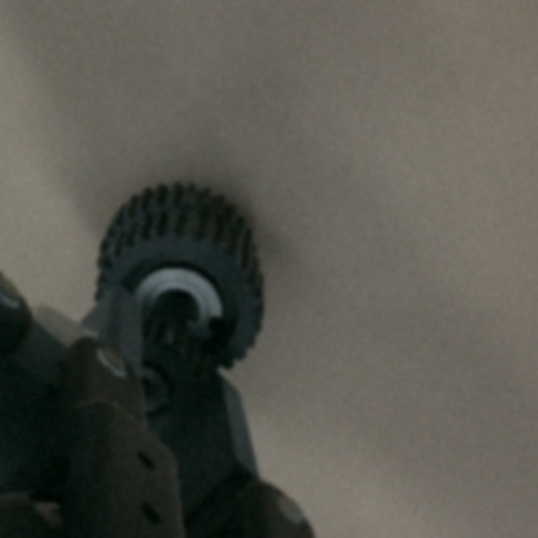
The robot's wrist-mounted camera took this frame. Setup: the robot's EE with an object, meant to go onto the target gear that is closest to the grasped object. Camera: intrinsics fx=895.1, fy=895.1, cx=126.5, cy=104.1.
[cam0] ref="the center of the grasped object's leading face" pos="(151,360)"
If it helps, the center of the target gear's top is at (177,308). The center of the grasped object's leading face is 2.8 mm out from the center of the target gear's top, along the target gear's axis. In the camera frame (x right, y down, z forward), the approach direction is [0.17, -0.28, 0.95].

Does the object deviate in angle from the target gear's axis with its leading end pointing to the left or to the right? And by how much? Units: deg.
0°
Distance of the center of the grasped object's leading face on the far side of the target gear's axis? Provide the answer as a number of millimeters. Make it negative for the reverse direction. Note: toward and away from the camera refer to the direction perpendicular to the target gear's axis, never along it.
11
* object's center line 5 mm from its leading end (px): (147,374)
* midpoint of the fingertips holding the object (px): (145,375)
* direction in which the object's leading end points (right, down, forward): [0.18, -0.28, 0.94]
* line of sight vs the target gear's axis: 30°
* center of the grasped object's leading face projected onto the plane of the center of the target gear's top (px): (153,352)
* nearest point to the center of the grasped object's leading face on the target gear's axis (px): (175,316)
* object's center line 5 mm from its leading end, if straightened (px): (147,374)
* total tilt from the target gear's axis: 0°
